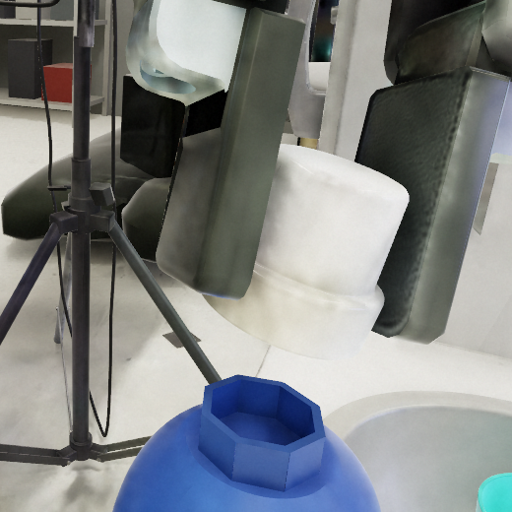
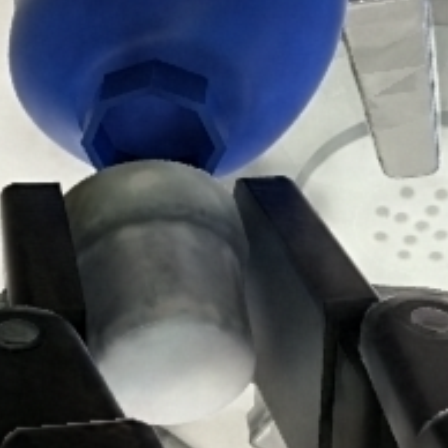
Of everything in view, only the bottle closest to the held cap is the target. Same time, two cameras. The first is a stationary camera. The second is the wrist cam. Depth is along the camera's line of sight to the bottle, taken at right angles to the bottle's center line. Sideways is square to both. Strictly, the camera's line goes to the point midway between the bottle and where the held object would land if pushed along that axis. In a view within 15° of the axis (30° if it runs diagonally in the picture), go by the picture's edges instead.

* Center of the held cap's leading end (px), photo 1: [275, 310]
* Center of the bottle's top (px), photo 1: [261, 409]
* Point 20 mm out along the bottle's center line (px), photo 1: [276, 297]
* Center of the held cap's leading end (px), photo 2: [140, 231]
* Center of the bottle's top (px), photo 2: [152, 146]
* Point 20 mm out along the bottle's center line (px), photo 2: [138, 241]
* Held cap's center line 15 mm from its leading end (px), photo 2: [160, 318]
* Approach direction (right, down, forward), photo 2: [0.24, -0.56, 0.79]
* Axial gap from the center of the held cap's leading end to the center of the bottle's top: 0.0178 m
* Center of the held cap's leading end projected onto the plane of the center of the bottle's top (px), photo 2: [152, 147]
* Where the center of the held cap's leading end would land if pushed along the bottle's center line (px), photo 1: [262, 409]
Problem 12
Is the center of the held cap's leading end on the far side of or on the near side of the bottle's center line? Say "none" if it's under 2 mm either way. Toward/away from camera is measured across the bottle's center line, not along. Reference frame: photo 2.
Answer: none
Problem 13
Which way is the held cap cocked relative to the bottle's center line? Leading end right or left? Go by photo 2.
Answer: Left
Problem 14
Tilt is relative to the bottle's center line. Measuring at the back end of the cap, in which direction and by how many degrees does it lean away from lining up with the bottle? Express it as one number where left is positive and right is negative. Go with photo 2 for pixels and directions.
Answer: -14°
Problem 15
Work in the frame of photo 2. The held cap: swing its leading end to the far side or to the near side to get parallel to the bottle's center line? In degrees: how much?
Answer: Far side, 1 degree
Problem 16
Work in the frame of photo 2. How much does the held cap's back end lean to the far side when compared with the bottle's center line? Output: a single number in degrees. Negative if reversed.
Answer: 1
